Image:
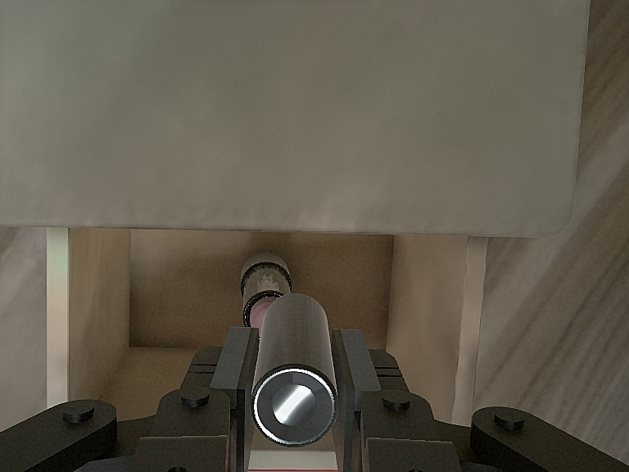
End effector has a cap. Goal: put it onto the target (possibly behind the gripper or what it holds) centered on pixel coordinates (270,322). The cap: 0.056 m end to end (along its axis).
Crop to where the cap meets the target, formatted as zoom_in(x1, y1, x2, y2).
zoom_in(230, 230, 360, 360)
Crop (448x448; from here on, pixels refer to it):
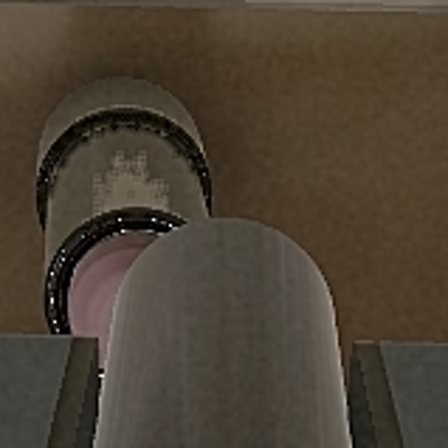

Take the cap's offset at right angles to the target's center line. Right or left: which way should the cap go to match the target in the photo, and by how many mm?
Left, 7.0 mm

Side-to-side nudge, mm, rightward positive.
-7.0 mm

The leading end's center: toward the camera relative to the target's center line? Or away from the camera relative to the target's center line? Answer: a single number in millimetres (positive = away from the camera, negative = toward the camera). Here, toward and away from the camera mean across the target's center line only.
1.4

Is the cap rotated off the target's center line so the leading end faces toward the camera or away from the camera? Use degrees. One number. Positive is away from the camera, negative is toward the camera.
-2

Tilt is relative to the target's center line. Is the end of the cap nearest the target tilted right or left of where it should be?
right

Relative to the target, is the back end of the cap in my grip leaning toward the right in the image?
No
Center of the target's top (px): [137, 320]
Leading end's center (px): [223, 325]
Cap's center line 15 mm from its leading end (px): [223, 384]
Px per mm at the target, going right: 12.0

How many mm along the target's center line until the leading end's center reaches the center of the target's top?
Hard to tell when looking along the axis: roughly 0 to 18 mm. A look from the side would help.
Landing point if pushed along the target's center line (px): [223, 322]
